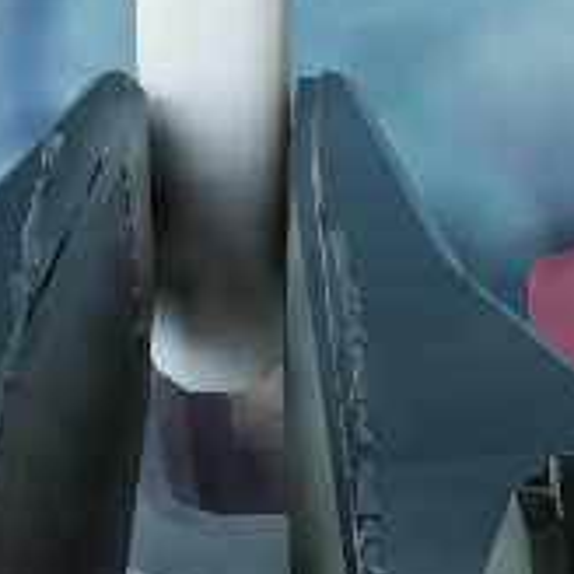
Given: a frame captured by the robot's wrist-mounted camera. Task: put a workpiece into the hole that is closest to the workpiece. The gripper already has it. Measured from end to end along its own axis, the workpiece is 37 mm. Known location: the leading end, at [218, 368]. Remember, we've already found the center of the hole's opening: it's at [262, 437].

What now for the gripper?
Swing the workpiece's tail end 5.2° to the left and 5.1° nearer to the camera, pivoting on its leading end. Move the workpiece 2.1 mm to the right and 3.5 mm nearer to the camera. Then push it straight in.
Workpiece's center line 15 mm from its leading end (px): [216, 179]
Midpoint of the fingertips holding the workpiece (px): [216, 49]
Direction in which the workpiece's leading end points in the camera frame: [0.00, 0.85, 0.53]
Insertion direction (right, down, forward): [0.08, 0.79, 0.61]
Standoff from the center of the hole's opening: 2.7 mm
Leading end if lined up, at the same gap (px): [258, 409]
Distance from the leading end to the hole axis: 4.1 mm
